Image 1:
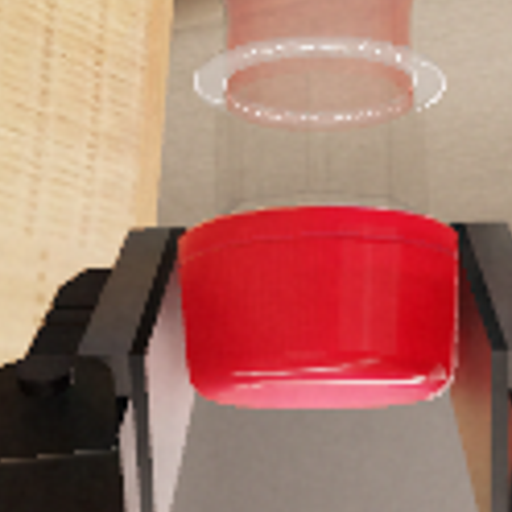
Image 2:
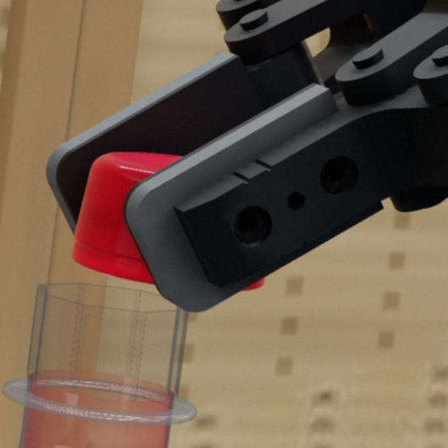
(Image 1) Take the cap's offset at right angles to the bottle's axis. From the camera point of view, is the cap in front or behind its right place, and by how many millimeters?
In front, 9.1 mm

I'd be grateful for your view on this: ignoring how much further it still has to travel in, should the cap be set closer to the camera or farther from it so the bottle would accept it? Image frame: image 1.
farther
